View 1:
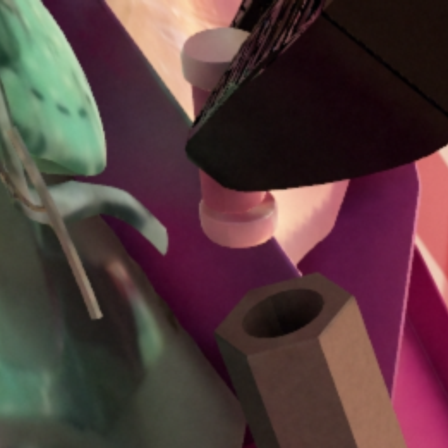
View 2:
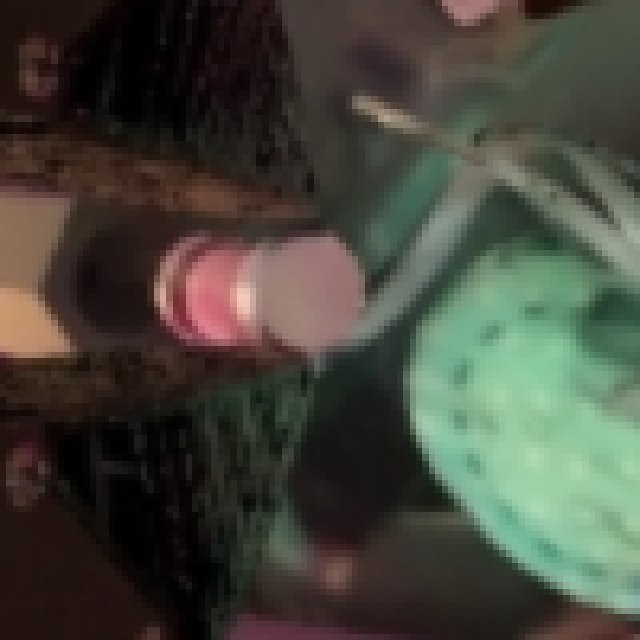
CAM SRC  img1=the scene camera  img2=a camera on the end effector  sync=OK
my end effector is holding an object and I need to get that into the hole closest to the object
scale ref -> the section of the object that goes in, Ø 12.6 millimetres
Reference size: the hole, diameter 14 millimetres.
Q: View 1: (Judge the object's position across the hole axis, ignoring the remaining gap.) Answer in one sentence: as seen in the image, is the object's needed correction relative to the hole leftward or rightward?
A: Its needed correction is rightward.
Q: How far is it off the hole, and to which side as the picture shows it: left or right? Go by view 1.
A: 2 mm to the left
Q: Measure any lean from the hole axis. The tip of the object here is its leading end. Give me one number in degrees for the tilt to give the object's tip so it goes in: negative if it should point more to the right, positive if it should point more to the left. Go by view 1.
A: -15°
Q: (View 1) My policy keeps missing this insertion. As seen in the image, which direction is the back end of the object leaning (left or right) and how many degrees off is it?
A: Right, 15 degrees
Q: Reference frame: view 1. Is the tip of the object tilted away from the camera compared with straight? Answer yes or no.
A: yes
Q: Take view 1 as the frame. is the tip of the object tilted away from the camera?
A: yes
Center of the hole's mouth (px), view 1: (282, 313)
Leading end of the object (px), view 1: (240, 229)
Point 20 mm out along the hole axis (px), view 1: (245, 211)
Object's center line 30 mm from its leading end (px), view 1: (232, 64)
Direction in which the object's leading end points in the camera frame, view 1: [0.08, 0.83, 0.55]
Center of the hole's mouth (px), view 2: (122, 280)
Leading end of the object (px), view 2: (205, 288)
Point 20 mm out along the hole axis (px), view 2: (205, 292)
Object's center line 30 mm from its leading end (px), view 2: (283, 305)
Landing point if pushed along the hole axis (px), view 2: (135, 279)
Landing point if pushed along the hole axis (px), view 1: (272, 315)
